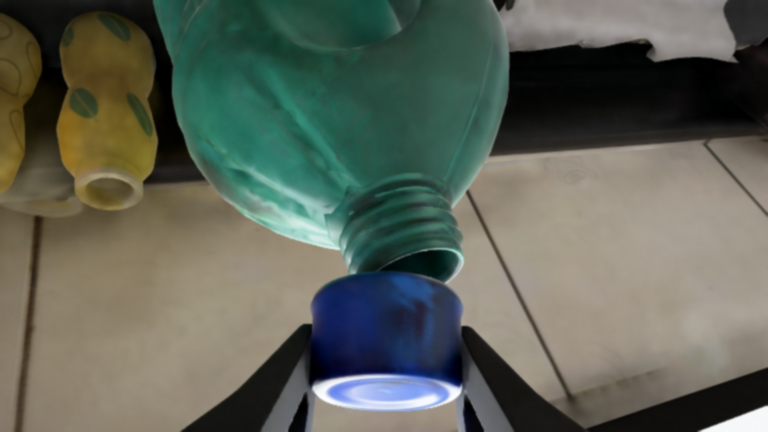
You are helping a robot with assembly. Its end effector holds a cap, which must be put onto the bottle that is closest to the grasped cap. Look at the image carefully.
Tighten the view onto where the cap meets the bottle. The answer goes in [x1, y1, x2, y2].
[230, 152, 510, 432]
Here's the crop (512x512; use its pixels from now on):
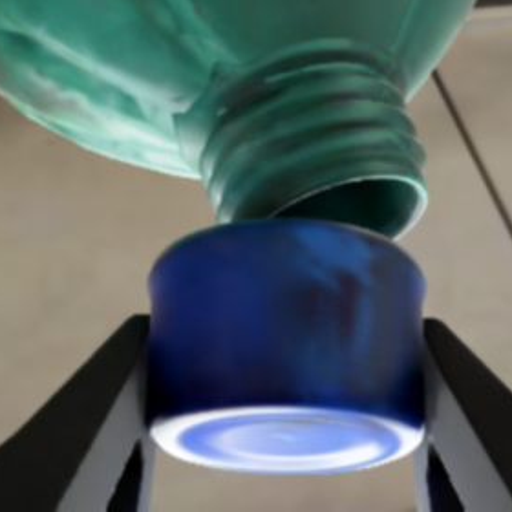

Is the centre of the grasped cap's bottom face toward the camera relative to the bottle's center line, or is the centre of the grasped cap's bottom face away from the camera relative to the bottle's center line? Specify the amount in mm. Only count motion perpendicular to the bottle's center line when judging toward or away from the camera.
Toward, 6 mm

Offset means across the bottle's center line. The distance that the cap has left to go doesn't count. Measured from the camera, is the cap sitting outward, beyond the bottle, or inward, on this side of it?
Inward

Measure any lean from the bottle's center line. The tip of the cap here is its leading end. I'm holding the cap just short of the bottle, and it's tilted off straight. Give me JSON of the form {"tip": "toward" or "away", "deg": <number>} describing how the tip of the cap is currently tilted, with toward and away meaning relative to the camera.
{"tip": "away", "deg": 3}

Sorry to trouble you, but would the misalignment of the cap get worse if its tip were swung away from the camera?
Yes

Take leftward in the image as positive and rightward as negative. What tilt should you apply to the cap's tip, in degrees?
17°

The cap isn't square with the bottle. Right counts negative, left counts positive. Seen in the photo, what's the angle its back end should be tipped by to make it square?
-17°
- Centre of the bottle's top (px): (336, 229)
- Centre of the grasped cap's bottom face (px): (286, 279)
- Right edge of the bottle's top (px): (430, 195)
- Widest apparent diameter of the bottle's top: 201 px
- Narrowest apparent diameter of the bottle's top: 83 px
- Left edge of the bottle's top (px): (241, 262)
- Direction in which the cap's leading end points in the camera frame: [0.02, -0.83, 0.56]
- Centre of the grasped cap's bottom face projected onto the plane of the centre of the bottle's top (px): (271, 233)
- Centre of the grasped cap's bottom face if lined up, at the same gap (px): (352, 273)
